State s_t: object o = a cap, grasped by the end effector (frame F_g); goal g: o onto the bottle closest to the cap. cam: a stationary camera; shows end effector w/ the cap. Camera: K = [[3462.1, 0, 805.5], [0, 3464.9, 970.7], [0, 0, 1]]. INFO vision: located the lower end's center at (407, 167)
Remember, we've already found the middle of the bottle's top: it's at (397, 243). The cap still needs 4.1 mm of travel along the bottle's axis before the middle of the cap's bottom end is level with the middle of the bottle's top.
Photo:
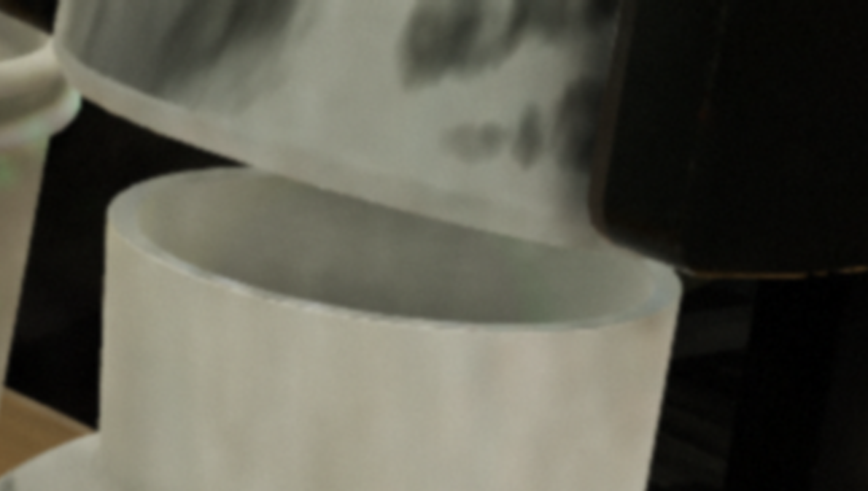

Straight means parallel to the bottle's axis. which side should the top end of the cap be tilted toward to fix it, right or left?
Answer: left
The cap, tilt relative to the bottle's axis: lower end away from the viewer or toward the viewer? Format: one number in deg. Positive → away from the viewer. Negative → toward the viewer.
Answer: -7
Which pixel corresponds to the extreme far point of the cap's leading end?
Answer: (407, 127)
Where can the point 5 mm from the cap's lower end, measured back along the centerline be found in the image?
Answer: (428, 75)
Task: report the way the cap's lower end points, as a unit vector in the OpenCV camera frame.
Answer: [-0.26, 0.92, 0.30]
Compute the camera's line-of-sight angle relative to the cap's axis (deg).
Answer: 83°
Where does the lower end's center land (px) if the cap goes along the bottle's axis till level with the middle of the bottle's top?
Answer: (399, 242)
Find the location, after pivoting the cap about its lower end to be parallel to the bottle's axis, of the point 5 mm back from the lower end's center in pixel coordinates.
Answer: (417, 74)
